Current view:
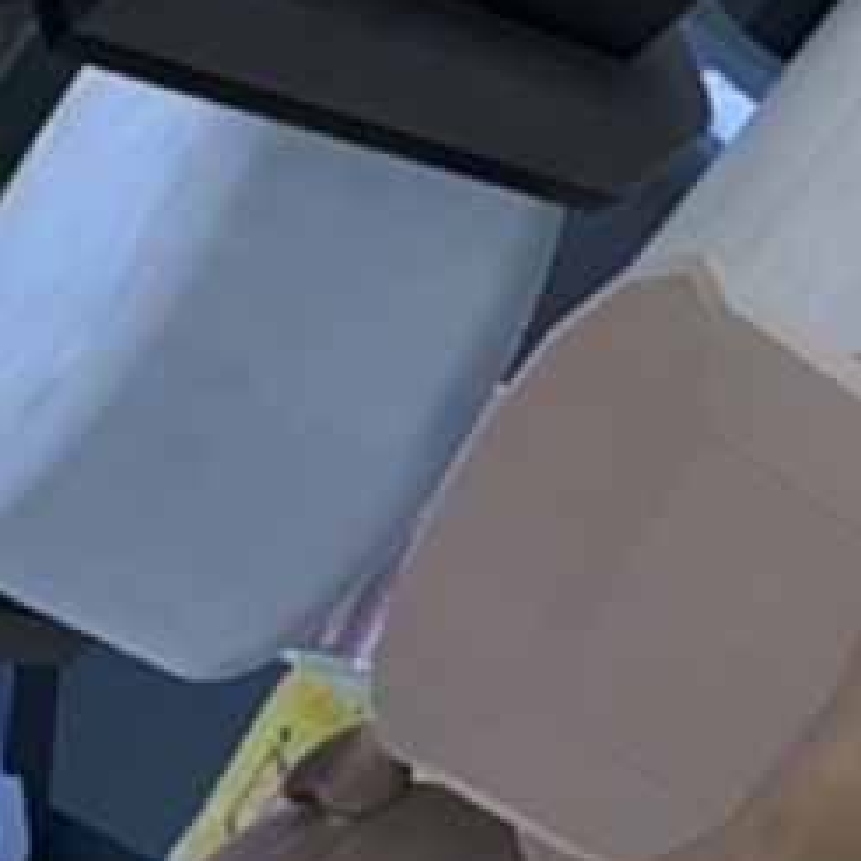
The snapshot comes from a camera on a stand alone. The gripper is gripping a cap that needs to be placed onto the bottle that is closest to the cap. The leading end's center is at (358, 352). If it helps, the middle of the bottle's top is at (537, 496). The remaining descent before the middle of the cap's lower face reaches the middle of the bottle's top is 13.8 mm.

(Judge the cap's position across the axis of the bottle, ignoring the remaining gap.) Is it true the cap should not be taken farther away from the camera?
No
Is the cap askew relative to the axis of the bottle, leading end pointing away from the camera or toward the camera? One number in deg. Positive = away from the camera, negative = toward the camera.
4
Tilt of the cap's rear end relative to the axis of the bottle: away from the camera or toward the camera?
toward
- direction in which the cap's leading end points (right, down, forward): [0.76, 0.48, 0.45]
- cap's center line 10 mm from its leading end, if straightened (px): (205, 255)
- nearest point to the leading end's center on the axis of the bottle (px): (339, 371)
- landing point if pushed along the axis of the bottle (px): (557, 478)
